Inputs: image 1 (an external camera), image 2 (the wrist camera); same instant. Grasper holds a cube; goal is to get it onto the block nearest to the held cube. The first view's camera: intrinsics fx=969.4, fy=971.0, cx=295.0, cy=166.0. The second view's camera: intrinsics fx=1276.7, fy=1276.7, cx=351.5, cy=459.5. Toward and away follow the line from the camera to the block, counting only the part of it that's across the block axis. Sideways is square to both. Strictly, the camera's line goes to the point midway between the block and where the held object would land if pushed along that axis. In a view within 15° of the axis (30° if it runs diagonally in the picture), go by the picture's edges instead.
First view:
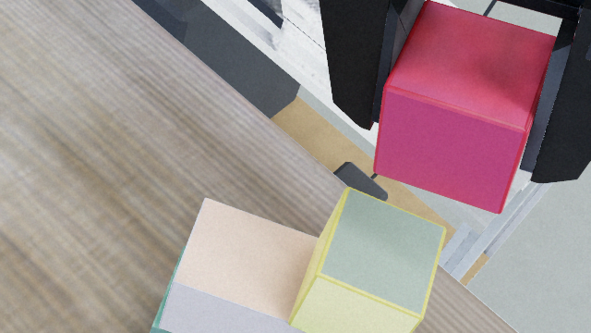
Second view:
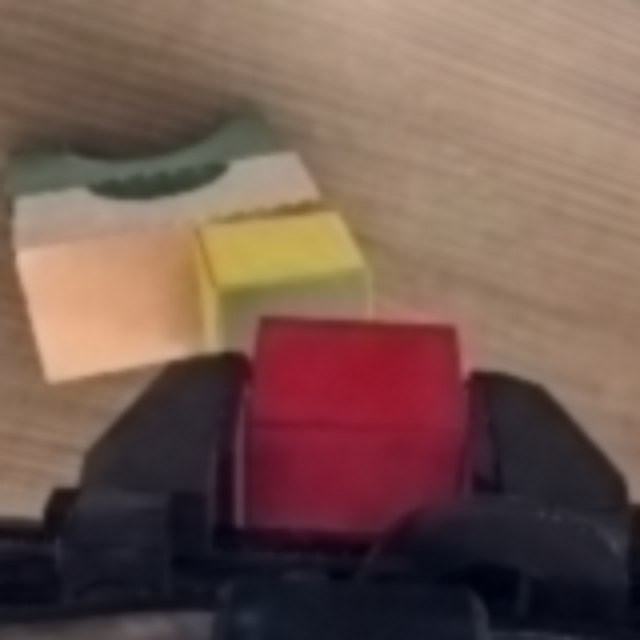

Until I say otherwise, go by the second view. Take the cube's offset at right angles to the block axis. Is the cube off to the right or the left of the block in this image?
The right
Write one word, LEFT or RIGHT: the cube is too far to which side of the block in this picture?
RIGHT
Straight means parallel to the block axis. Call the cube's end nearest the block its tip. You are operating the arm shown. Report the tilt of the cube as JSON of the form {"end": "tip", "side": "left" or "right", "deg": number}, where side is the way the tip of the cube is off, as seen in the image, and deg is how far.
{"end": "tip", "side": "right", "deg": 13}
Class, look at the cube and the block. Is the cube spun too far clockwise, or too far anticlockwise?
clockwise
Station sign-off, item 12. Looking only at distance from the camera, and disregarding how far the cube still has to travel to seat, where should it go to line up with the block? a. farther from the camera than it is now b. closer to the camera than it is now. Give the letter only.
a
